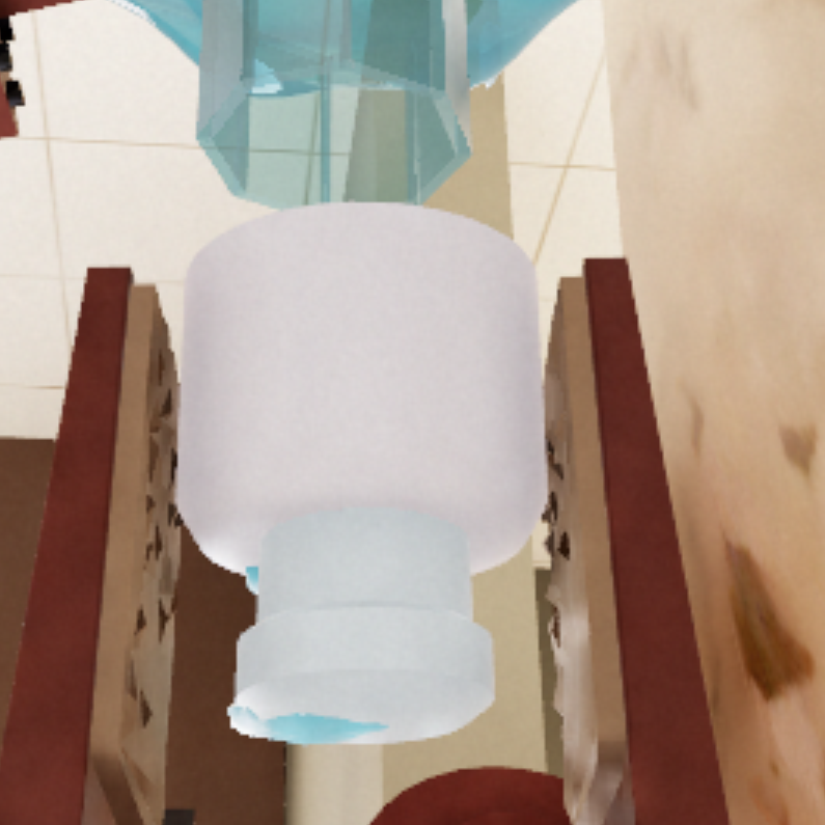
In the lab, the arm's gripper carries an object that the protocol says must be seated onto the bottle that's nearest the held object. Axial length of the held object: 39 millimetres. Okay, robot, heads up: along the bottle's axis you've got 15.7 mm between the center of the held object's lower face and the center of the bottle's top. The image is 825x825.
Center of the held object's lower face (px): (361, 289)
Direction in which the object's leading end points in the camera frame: [-0.02, -0.88, 0.47]

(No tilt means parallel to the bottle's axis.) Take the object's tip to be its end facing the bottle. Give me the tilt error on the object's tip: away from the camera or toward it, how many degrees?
Toward the camera, 4.3°

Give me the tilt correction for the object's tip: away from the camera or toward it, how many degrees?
Away from the camera, 4.3°
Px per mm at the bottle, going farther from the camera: 6.4
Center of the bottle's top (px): (335, 147)

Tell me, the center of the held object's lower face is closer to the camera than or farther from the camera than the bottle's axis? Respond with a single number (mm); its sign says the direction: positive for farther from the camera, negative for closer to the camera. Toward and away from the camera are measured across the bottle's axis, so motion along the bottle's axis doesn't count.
-0.2
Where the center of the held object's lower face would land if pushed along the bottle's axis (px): (361, 145)

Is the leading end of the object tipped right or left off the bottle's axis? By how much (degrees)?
0.0 degrees
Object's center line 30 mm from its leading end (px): (363, 624)
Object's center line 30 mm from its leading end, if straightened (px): (363, 615)

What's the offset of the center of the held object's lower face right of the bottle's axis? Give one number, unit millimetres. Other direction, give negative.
2.4

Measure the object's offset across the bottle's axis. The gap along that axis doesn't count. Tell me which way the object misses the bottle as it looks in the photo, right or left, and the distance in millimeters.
Right, 2.4 millimeters
